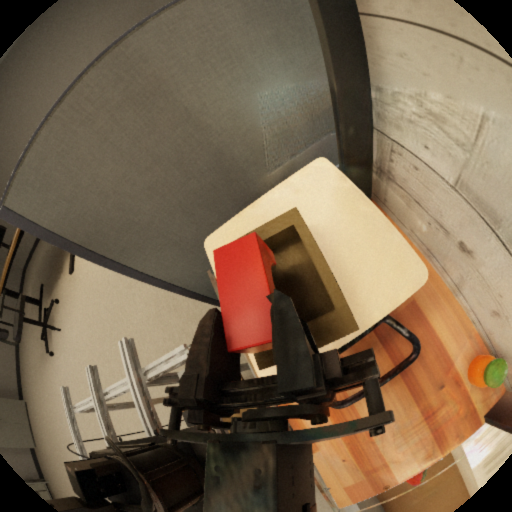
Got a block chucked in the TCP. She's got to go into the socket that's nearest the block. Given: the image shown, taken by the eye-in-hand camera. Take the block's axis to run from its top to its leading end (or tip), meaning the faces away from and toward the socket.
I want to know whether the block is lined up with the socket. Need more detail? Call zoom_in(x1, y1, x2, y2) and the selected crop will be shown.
zoom_in(140, 200, 420, 480)
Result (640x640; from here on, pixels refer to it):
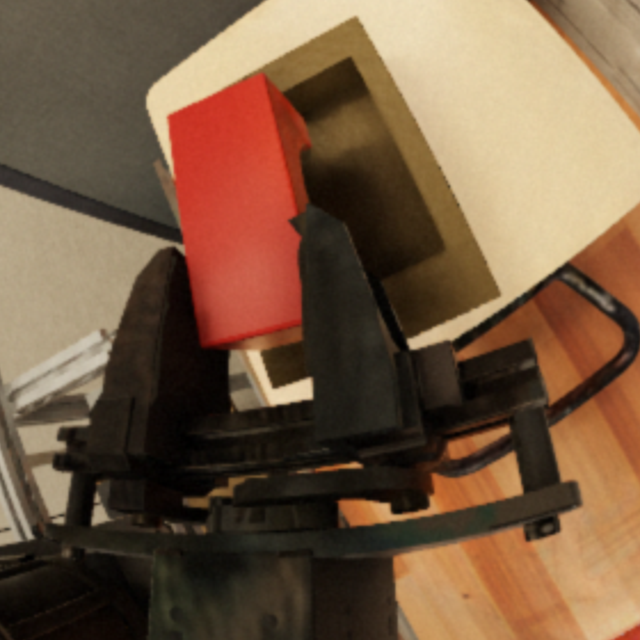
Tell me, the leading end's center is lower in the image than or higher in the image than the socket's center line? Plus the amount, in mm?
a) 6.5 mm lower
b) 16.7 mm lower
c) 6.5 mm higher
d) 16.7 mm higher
b
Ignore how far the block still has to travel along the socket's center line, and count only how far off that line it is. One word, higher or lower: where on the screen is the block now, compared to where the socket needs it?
lower
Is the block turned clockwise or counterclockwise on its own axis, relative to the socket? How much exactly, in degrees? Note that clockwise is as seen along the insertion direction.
clockwise, 6 degrees
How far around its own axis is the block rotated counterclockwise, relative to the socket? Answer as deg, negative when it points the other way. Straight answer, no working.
-6
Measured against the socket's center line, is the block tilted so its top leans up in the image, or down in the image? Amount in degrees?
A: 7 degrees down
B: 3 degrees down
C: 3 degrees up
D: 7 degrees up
C
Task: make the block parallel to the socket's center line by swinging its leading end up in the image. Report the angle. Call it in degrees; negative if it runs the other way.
3
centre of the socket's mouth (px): [344, 170]
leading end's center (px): [283, 232]
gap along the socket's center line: 3.9 mm
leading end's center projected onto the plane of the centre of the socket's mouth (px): [288, 234]
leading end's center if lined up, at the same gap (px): [340, 166]
